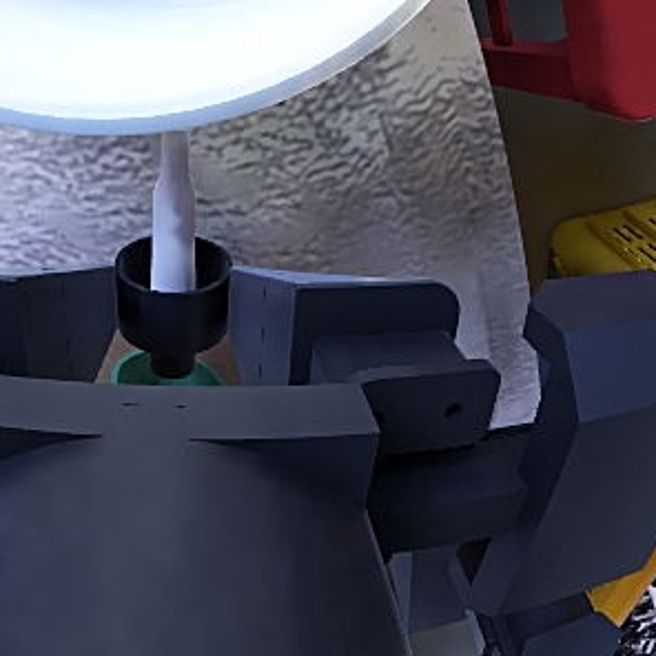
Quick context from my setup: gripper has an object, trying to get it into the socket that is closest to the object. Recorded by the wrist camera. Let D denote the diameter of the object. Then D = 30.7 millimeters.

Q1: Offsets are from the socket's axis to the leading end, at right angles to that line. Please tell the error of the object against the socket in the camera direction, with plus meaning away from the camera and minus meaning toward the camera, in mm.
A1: -2.1 mm
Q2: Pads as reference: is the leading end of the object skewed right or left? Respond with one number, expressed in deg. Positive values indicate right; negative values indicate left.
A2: -1
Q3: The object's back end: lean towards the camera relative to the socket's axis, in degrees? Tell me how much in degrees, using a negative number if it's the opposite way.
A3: 3
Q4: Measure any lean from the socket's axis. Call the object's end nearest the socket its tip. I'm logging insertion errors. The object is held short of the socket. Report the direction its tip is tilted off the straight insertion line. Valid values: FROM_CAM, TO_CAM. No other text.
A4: FROM_CAM
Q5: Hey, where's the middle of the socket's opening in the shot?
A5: [170, 385]
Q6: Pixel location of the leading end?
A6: [172, 364]
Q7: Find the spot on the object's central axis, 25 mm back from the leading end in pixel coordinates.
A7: [173, 294]
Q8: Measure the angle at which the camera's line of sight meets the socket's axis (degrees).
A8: 49
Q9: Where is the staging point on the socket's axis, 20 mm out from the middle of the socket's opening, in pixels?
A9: [185, 335]
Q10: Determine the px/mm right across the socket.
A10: 3.3
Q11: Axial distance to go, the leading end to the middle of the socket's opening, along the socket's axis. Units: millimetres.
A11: 10.1 mm
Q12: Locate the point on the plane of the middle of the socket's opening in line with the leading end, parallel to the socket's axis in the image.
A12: [165, 388]
